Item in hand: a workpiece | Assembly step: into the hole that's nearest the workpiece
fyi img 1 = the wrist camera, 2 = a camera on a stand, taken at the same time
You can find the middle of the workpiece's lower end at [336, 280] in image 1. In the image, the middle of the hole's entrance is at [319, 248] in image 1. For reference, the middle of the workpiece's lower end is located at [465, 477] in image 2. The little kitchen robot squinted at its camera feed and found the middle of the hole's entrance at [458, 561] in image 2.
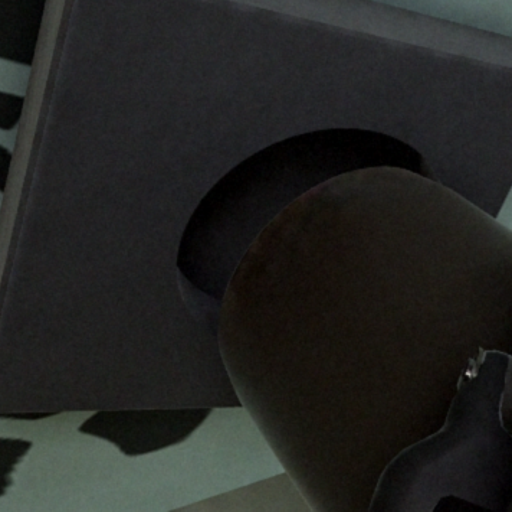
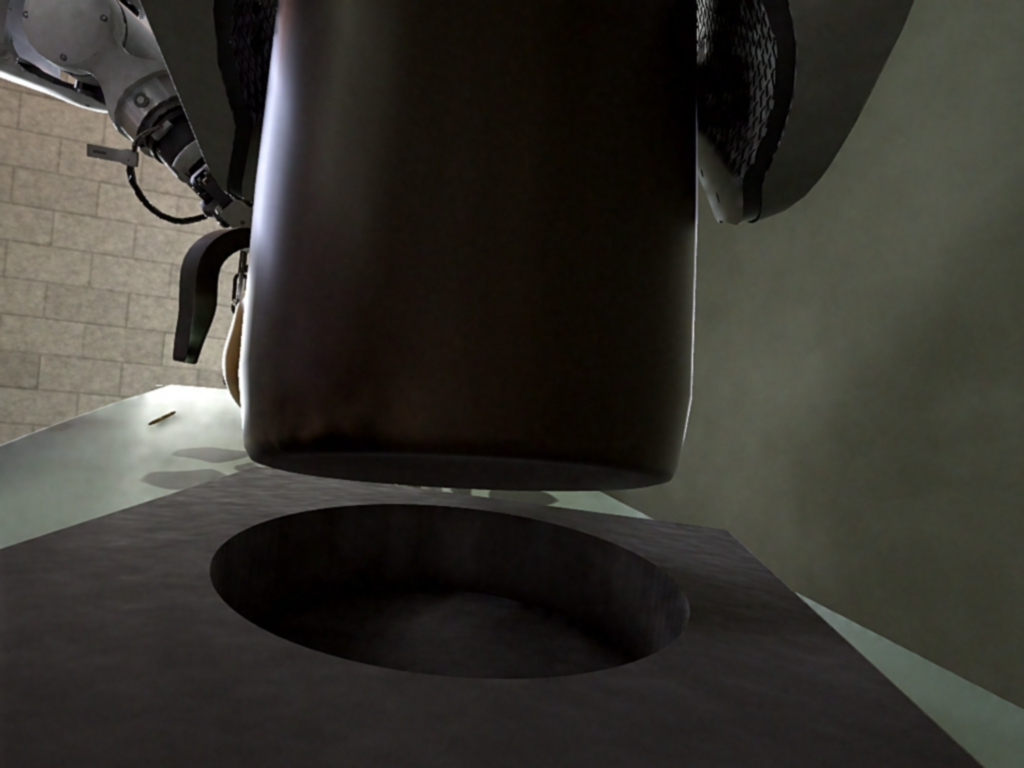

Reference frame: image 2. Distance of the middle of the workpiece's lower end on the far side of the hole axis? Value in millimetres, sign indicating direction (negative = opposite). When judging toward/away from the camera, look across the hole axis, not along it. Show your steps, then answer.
Image 2: leading end at [465, 477], hole at [458, 561]
Image 1: leading end at [336, 280], hole at [319, 248]
Let g be the gap along the axis, d the offset away from image 2's camera, and s the offset to the right in image 2
s ≈ -0.4 mm
In image 2 it looks 12.5 mm out along the axis: 0.95 g + 0.31 d = 12.5
In image 1 it looks 0.3 mm across the axis (right is positive): 0.84 d - 0.54 s = 0.3
Solving: g = 13.1 mm, d = 0.1 mm
Final answer: 0.1
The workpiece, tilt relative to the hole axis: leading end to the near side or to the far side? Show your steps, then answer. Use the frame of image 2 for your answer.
If it were straight, the workpiece would be seen about 79° from end-on
It's seen about 94° from end-on
Its tail end leans 94 - 79 = 15° to the far side, so its leading end points to the near side
Final answer: near side
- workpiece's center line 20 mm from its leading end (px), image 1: [386, 330]
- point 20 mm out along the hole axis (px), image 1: [345, 300]
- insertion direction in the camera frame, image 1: [-0.40, -0.54, 0.75]
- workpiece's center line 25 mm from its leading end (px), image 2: [474, 324]
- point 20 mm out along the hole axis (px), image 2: [473, 434]
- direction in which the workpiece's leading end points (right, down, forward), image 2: [-0.04, 0.97, -0.23]
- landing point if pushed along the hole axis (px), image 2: [455, 560]
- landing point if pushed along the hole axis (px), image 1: [320, 247]
